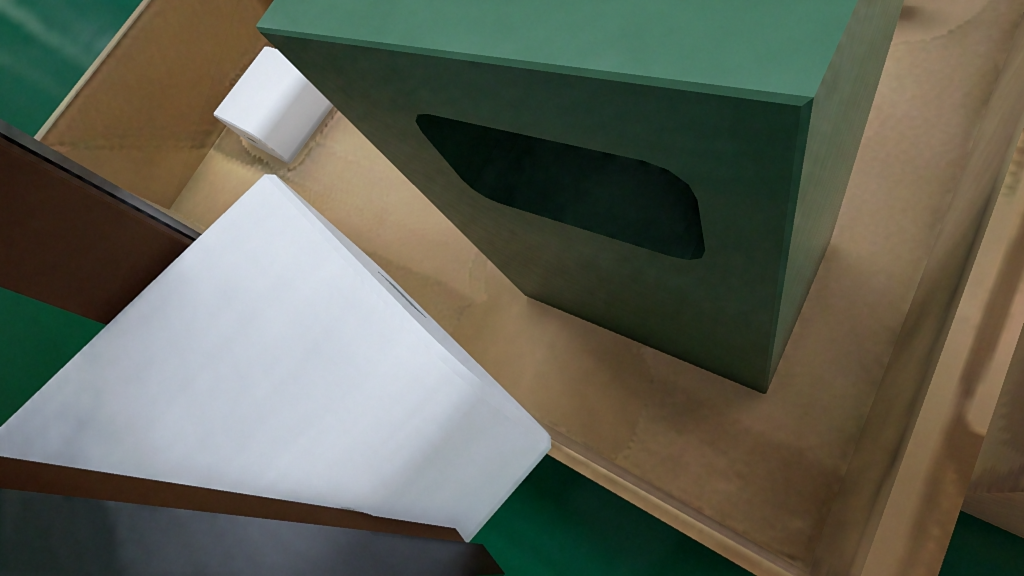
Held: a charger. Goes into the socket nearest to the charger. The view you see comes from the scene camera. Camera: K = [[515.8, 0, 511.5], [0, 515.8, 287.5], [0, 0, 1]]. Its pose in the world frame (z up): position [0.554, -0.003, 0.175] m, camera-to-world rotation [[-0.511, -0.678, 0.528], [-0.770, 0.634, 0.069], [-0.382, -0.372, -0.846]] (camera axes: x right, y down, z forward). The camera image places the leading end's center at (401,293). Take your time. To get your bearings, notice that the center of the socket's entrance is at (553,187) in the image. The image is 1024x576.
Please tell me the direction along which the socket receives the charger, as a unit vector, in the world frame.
[0.44, -0.90, 0.00]
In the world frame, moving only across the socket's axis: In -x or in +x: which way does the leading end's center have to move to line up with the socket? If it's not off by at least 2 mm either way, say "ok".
ok
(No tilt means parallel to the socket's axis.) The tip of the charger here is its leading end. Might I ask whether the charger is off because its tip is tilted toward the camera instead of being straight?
Yes
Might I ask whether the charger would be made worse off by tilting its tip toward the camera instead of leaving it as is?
Yes
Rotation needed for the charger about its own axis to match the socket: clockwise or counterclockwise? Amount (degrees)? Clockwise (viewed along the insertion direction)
7.2° clockwise
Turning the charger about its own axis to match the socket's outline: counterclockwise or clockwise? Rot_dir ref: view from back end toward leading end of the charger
Clockwise
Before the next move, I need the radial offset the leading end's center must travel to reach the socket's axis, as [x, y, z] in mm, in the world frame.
[0.0, 0.0, -20.3]
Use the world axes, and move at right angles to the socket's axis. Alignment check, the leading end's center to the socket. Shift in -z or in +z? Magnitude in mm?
20 mm -z
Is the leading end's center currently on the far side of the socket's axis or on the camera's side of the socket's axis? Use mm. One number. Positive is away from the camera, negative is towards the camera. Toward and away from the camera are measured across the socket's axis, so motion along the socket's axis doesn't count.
-16
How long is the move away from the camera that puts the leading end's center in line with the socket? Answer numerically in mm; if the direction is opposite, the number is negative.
16
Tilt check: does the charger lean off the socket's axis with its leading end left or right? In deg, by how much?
14.3° right
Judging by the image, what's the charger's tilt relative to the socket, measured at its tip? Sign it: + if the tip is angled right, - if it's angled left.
14.3°
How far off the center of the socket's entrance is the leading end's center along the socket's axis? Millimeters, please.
30 mm
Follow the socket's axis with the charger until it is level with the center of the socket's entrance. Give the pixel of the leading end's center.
(507,109)
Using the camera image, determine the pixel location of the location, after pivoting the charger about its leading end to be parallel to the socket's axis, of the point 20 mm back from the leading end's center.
(319,435)
